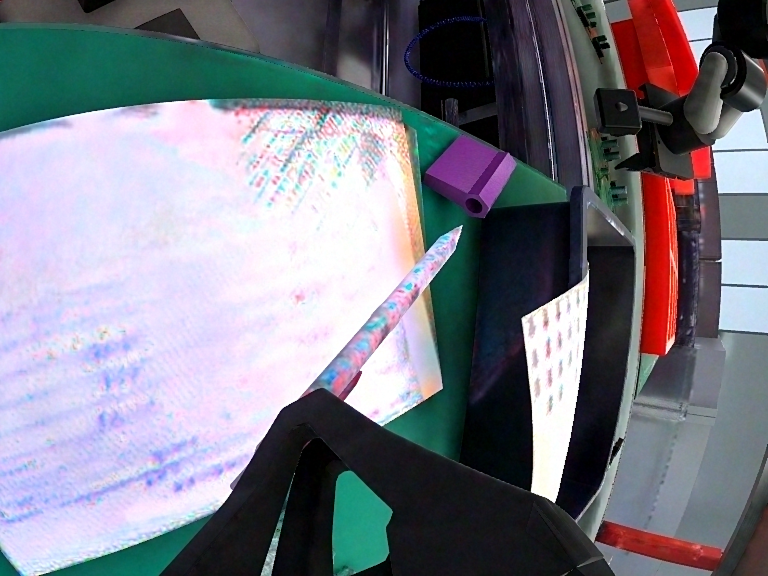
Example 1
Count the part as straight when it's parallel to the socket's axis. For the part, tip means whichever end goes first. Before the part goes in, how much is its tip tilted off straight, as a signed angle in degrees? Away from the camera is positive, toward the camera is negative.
+10°
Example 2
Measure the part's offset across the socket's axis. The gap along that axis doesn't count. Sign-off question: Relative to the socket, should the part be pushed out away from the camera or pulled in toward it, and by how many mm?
Out away from the camera, 6.9 mm
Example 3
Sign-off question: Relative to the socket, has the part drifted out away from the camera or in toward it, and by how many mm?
In toward the camera, 6.9 mm
